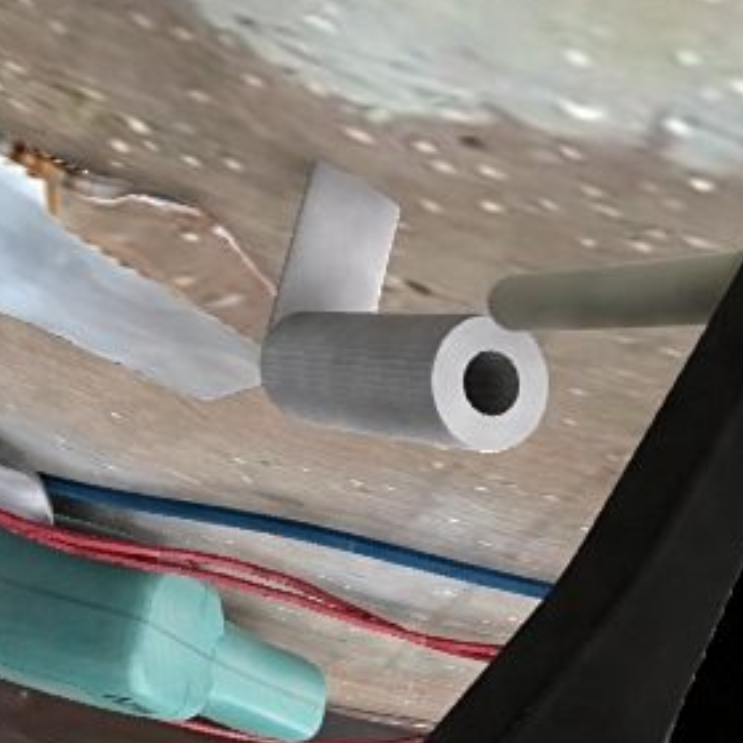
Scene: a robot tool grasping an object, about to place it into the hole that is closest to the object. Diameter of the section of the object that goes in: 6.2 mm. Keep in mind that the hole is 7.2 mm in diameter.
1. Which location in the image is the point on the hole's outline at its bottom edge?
(492, 416)
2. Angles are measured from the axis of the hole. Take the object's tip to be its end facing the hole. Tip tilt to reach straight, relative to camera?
5° toward the camera.
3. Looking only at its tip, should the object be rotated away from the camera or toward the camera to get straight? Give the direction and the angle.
Toward the camera, 5°
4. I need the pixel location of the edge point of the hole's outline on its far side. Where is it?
(520, 383)
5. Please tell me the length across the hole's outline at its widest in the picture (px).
66 px
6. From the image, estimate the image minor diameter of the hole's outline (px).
56 px
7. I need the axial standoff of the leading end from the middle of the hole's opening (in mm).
4.6 mm
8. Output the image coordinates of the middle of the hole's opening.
(491, 383)
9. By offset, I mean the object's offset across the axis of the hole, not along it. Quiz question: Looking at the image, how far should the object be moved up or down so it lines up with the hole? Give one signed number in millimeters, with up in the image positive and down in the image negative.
-8.8 mm
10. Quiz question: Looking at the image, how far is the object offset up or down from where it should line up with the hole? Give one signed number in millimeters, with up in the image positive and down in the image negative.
+8.8 mm
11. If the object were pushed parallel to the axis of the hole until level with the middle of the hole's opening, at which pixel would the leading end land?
(488, 303)
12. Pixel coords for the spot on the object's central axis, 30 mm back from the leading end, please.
(679, 291)
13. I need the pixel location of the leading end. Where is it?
(512, 302)
